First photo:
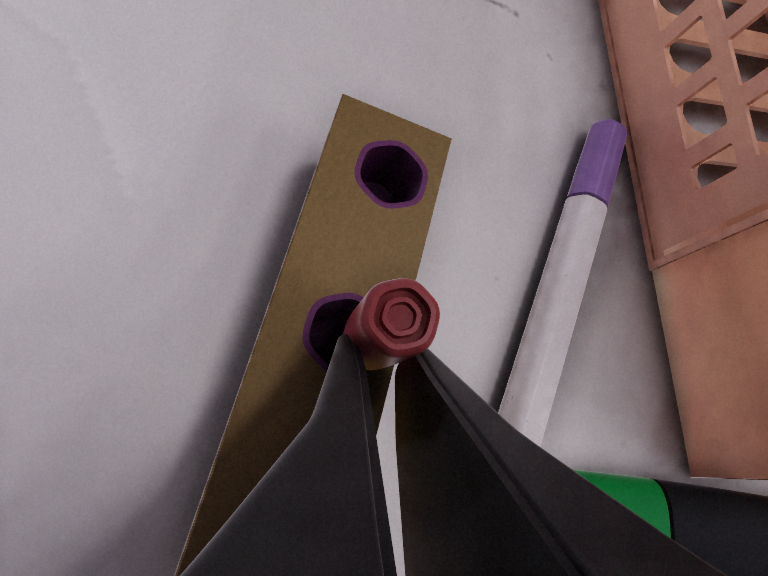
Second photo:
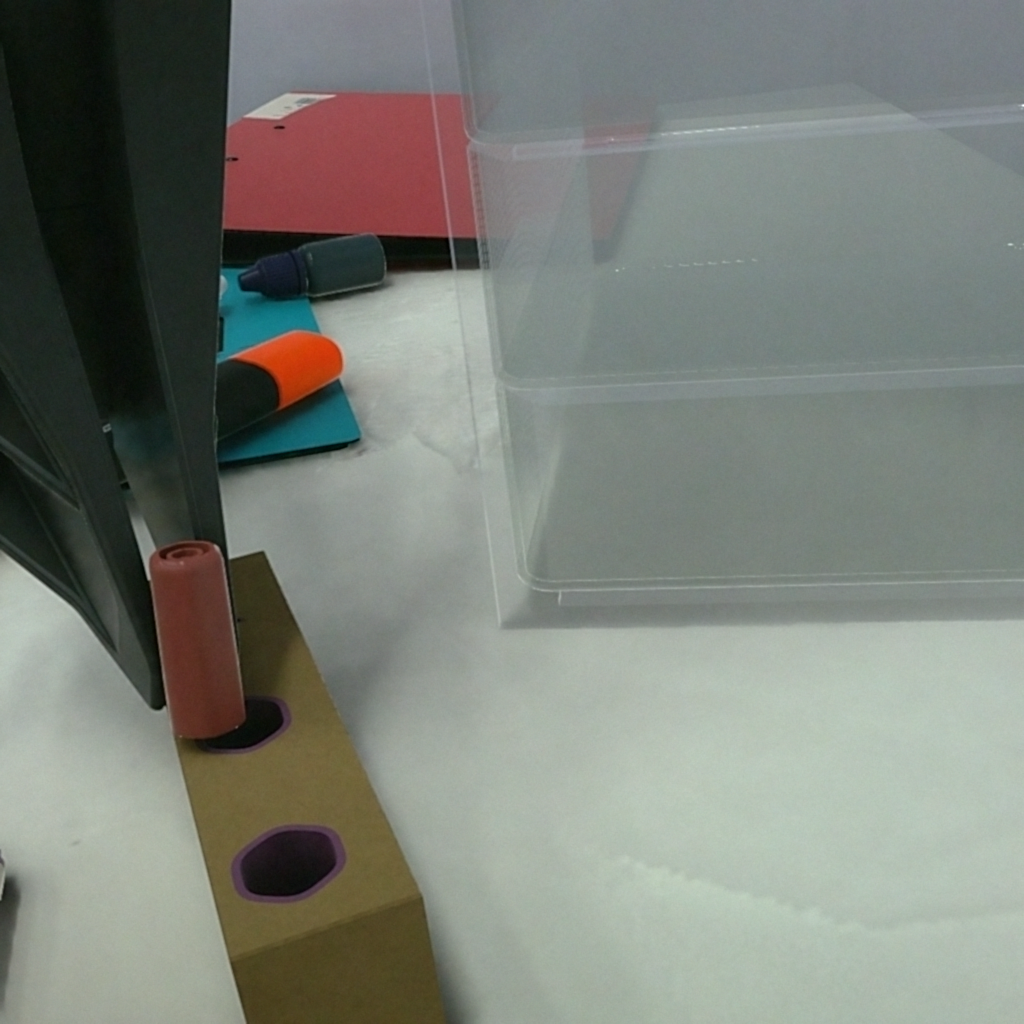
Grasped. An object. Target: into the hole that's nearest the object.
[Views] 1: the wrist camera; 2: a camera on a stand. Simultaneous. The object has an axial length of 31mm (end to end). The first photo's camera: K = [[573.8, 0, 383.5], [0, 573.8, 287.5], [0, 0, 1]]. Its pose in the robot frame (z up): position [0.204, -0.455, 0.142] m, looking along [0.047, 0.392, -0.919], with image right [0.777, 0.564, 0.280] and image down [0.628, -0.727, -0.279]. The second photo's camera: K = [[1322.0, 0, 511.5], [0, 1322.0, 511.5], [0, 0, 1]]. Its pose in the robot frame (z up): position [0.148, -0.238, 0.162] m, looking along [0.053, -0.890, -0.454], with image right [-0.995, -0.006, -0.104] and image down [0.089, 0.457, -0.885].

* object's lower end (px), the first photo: (374, 338)
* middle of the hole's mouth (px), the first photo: (345, 333)
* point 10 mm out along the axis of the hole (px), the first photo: (357, 322)
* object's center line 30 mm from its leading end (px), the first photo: (401, 316)
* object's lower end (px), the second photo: (208, 722)
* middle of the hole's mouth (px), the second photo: (242, 724)
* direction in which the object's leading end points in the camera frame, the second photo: [0.05, 0.95, 0.31]
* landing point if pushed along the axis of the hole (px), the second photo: (211, 734)
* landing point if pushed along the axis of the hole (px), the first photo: (370, 340)
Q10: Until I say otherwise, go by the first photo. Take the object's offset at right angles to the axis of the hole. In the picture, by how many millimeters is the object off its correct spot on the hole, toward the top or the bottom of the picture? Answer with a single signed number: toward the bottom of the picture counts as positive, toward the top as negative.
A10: +1.1 mm
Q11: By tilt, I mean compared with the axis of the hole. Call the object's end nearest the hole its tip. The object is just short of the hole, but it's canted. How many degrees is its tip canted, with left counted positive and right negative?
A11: -7°
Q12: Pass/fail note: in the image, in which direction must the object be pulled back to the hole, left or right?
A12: Left
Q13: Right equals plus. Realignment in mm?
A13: -5.2 mm
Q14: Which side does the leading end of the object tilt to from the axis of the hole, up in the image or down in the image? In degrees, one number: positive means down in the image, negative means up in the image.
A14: -6
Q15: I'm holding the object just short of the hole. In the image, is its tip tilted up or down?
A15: Up
